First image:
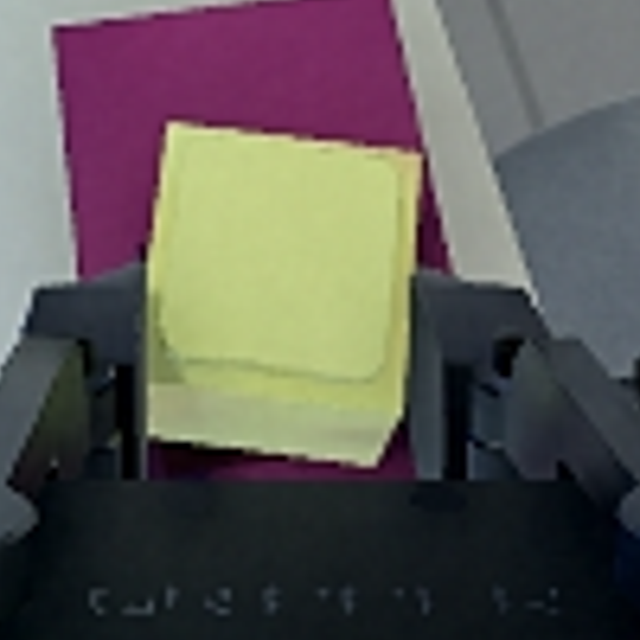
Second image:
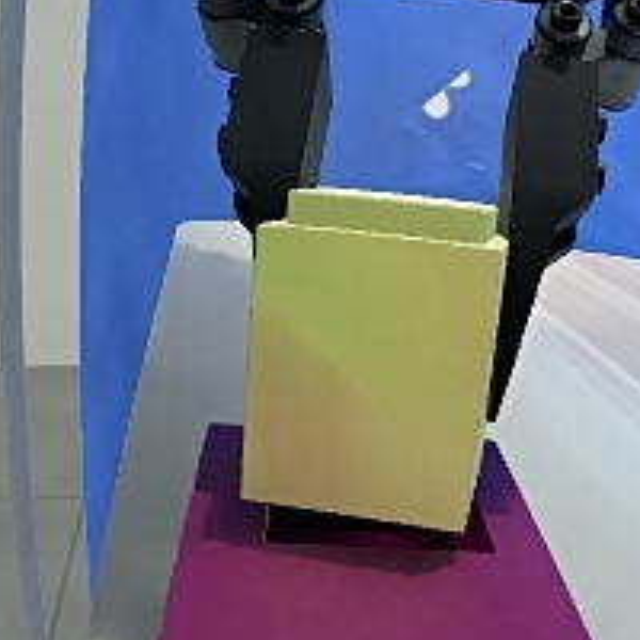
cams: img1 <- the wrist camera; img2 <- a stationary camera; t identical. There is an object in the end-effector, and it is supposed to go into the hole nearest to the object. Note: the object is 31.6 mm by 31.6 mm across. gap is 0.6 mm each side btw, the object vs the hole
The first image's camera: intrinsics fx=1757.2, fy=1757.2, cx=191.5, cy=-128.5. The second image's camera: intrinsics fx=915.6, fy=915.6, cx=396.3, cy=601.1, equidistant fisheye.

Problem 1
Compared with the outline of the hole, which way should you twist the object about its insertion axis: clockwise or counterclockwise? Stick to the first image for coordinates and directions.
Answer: Twist it counterclockwise.
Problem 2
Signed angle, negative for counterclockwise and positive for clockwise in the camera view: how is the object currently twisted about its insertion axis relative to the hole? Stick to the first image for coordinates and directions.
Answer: 15°
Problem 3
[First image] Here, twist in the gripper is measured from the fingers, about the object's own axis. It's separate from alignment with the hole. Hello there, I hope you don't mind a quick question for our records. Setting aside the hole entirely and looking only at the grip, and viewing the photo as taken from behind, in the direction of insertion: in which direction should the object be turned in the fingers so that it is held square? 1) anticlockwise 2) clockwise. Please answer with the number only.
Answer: 1
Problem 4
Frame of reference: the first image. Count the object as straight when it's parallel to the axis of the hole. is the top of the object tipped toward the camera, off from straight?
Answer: yes
